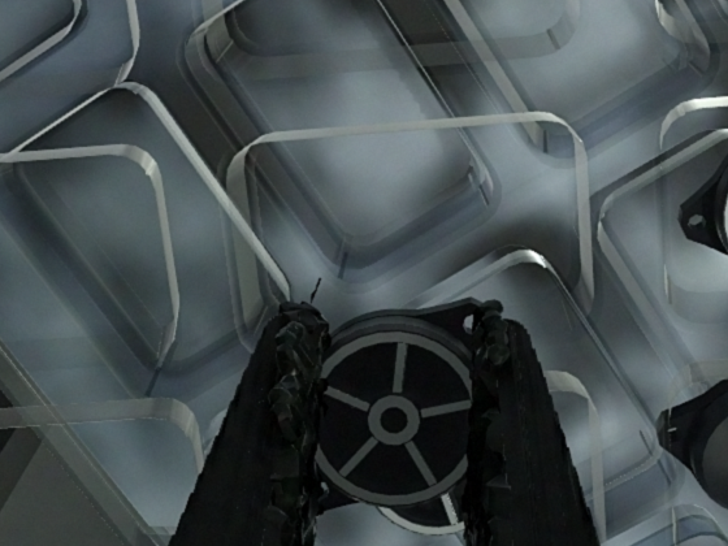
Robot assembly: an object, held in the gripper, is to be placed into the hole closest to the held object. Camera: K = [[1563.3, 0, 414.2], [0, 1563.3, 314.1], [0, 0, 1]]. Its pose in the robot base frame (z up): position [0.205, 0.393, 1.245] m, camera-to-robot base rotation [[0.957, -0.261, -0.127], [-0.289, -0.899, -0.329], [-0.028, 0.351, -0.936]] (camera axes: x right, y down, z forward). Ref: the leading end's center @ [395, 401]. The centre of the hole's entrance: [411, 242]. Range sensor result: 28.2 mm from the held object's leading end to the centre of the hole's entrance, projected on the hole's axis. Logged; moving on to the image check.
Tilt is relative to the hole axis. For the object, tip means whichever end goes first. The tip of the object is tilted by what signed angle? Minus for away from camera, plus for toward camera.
-8°
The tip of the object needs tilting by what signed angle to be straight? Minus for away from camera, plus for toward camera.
+8°
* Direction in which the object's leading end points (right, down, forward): [0.02, -0.22, 0.98]
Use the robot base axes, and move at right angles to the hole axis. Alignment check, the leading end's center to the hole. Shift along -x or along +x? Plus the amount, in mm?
+x, 2.9 mm
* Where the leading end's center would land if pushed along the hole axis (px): [405, 304]
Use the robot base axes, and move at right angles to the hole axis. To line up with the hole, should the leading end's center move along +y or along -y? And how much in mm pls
+y, 7.1 mm
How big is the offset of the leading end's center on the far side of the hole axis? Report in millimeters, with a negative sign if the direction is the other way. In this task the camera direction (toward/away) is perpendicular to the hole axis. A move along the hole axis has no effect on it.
7.6
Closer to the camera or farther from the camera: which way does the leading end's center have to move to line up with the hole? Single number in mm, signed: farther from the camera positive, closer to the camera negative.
-7.6
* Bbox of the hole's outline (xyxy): [216, 116, 599, 361]
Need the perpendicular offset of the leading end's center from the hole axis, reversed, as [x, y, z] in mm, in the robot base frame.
[2.9, 7.1, 0.0]
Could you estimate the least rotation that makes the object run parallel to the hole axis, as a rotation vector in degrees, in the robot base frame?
[7, -3, 0]
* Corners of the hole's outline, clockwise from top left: [216, 145], [588, 116], [599, 336], [245, 361]
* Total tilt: 8 degrees
